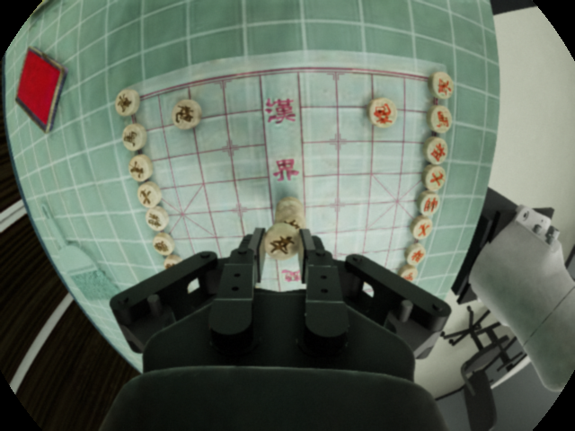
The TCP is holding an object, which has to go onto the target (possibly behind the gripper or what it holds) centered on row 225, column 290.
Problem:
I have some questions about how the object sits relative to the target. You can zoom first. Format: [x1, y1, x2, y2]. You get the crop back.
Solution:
[220, 180, 320, 280]
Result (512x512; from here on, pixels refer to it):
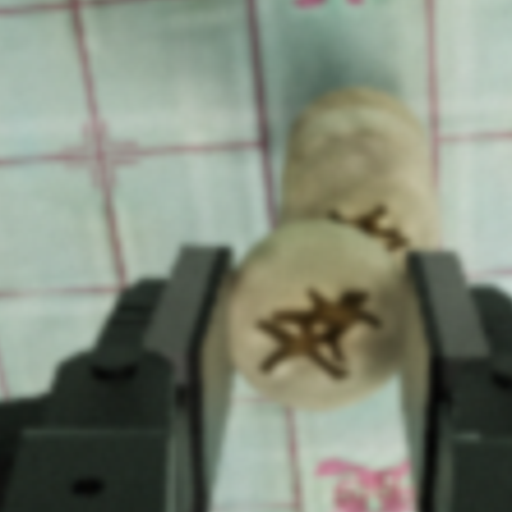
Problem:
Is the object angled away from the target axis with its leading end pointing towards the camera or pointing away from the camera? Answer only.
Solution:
away
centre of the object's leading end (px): (318, 302)
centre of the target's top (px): (359, 234)
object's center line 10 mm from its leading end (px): (317, 331)
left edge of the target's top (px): (277, 233)
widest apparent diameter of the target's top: 162 px
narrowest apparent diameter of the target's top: 137 px
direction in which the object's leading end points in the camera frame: [-0.01, -0.28, 0.96]
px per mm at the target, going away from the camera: 5.6
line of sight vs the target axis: 30°
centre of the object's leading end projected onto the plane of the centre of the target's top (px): (321, 232)
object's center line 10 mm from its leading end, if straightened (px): (316, 343)
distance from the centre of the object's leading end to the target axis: 6 mm
